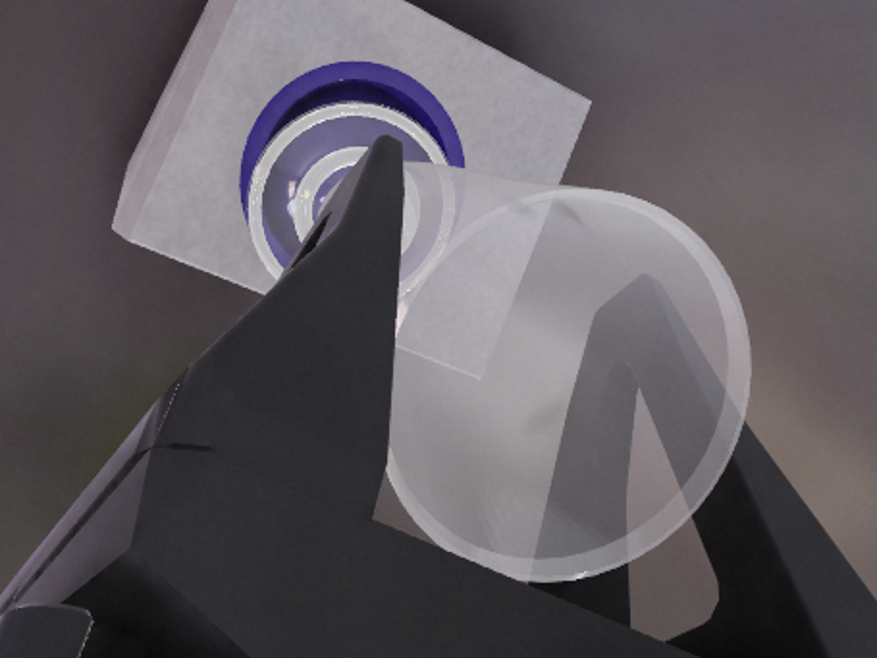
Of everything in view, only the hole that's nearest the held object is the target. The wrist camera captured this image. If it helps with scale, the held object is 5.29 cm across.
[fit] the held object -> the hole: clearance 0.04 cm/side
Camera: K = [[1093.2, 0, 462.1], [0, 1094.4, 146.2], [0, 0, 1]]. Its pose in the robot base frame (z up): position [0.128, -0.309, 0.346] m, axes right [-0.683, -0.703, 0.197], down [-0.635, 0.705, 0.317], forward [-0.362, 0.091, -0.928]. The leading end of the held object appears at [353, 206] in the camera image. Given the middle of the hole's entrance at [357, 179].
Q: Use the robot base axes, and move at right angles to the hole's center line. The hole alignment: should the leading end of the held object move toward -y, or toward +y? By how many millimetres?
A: -y, 8 mm
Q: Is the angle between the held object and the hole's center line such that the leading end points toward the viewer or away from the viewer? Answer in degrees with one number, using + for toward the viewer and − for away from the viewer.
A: -7
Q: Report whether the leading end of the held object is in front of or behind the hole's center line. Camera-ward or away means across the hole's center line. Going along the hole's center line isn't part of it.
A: In front
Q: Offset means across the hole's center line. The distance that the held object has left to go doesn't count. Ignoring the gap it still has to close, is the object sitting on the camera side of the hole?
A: Yes
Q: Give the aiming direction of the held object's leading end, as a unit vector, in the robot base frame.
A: [-0.10, 0.21, -0.97]
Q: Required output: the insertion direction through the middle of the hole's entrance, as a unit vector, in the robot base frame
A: [-0.04, 0.36, -0.93]
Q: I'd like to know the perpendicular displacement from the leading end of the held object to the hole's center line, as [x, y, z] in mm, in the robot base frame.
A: [-1.8, -8.5, -3.2]
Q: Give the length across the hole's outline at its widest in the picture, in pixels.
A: 201 px
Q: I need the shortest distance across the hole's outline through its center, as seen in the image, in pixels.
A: 190 px
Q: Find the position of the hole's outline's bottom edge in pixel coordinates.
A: [339, 279]
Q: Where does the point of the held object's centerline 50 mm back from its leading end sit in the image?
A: [396, 242]
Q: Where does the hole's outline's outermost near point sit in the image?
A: [260, 162]
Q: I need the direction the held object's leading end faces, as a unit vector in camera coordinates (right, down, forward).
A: [-0.28, -0.09, 0.96]
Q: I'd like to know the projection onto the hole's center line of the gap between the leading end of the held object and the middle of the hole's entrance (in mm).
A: 18 mm
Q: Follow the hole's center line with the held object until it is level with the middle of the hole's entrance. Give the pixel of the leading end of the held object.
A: [331, 202]
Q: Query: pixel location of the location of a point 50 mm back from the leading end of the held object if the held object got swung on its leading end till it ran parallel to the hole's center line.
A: [428, 222]
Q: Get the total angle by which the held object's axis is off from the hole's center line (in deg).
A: 9°
